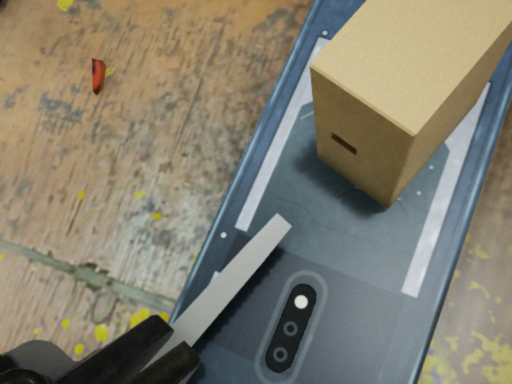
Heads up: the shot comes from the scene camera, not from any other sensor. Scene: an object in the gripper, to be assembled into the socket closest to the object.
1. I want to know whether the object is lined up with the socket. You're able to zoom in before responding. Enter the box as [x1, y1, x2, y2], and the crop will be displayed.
[180, 60, 450, 330]
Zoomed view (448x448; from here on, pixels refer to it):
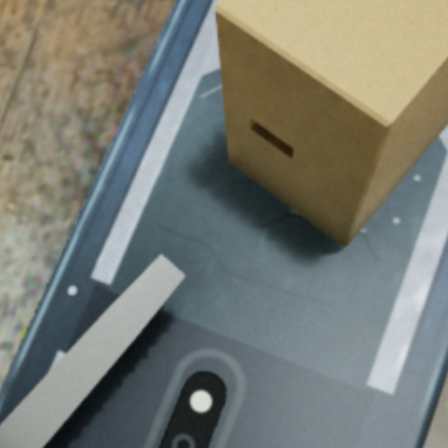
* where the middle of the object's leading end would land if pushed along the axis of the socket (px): (275, 146)
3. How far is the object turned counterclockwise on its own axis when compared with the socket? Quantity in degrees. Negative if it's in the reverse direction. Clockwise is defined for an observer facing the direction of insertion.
-15
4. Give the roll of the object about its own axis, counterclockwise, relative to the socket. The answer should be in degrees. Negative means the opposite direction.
-15
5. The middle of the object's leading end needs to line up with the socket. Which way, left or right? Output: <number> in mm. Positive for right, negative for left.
-1
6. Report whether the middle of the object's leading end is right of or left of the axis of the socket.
right
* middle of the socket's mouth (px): (271, 138)
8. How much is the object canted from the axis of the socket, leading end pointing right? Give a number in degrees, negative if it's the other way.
1
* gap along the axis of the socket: 28 mm
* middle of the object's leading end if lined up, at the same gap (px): (167, 258)
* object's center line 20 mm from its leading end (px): (96, 352)
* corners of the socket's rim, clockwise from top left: (250, 117), (293, 148), (292, 159), (250, 128)
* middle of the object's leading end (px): (173, 264)
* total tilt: 3°
